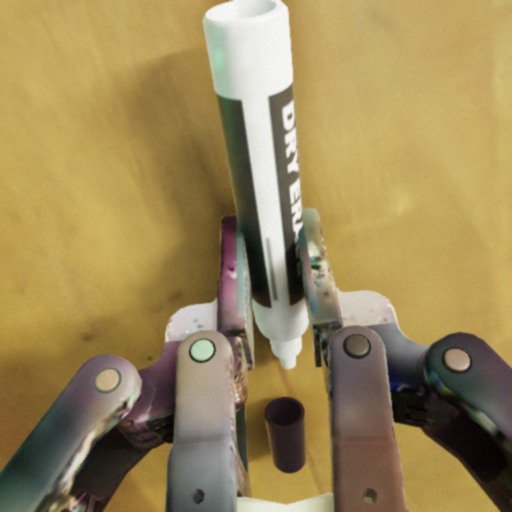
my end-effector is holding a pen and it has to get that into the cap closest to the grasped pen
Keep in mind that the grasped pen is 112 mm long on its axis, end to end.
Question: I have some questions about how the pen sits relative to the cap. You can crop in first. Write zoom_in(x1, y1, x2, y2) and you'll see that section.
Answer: zoom_in(200, 290, 390, 480)
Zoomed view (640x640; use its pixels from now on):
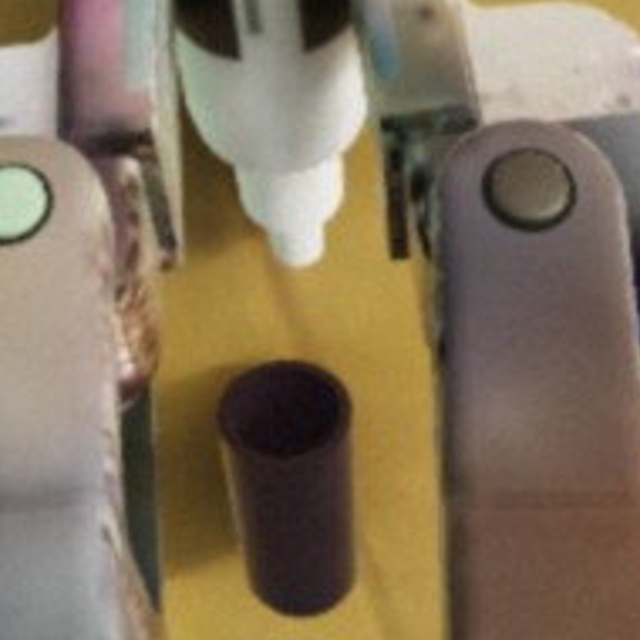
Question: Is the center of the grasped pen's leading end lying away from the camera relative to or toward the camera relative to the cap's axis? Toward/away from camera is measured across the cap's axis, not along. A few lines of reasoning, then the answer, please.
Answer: Leading end at x=298, y=246, cap at x=284, y=411
Gap along the axis ≈ 21.3 mm
Pushed straight in, it lands at x=312, y=393
Its miss has a component of 16.1 px away from the camera
Scale that way ≈ 7.38 px/mm
Offset = 16.1 / 7.38 = 2.2 mm
Answer: Away
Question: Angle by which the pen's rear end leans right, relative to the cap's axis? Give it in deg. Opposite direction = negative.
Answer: -1
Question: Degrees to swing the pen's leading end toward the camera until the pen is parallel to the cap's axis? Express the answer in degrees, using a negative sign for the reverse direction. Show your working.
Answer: Leading end at x=298, y=246
30 mm back along its center line: x=272, y=35
If it were straight, that would be at x=274, y=4
The difference has a component of 27.8 px toward the camera
At about 6.62 px/mm, that's 27.8 / 6.62 = 4.2 mm
Its rear end leans asin(4.2 / 30) = 8° that way, so its leading end points away from the camera
Answer: 8
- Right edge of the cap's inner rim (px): x=339, y=406
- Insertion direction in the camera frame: [0.11, 0.84, 0.53]
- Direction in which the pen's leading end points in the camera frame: [0.12, 0.76, 0.64]
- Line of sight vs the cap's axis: 41°
